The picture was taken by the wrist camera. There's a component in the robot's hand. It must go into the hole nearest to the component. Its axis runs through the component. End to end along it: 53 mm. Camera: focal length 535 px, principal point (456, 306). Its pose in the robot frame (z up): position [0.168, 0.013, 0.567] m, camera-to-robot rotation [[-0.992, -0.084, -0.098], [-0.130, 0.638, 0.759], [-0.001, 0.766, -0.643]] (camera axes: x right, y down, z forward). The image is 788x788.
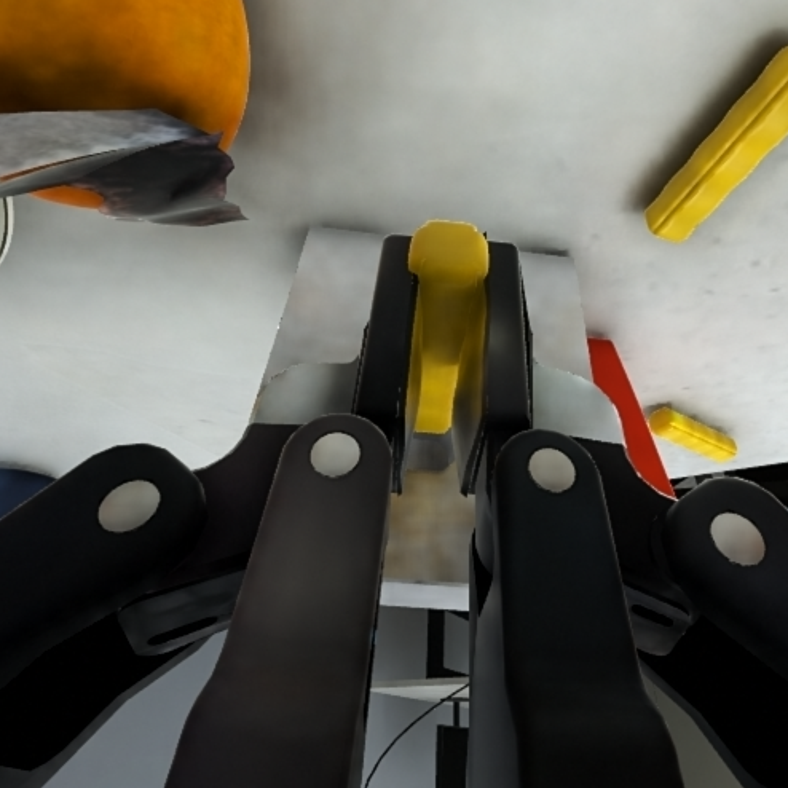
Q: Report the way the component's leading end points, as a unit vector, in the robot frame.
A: [-0.02, 1.00, 0.00]

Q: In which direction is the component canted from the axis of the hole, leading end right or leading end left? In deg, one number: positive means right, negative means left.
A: 2

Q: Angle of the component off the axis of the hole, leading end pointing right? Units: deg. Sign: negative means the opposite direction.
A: 2

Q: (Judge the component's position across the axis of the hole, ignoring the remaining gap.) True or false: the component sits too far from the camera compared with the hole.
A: True

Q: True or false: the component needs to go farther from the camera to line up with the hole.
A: False

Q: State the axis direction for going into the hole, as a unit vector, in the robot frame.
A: [0.00, 1.00, 0.00]

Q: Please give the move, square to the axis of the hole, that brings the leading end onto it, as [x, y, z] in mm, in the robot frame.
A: [0.5, 0.0, 5.6]

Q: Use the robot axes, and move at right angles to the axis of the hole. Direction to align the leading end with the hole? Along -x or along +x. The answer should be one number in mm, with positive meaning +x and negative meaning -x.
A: 0

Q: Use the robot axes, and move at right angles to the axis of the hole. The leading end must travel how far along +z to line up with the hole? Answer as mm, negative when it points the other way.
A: 6

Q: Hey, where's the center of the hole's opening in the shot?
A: (425, 437)

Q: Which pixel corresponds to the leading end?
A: (429, 409)

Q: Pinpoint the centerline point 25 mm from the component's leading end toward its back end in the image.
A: (438, 346)

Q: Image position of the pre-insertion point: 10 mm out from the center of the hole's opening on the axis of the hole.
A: (429, 416)

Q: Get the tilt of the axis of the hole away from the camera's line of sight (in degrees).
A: 26

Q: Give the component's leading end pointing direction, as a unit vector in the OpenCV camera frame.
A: [-0.11, 0.64, 0.76]

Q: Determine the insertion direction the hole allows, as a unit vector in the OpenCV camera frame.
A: [-0.13, 0.64, 0.76]

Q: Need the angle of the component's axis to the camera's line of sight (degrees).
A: 29

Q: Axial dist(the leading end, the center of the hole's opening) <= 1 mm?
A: No

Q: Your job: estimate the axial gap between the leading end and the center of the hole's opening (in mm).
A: 3

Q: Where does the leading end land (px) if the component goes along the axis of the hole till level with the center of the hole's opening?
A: (428, 415)
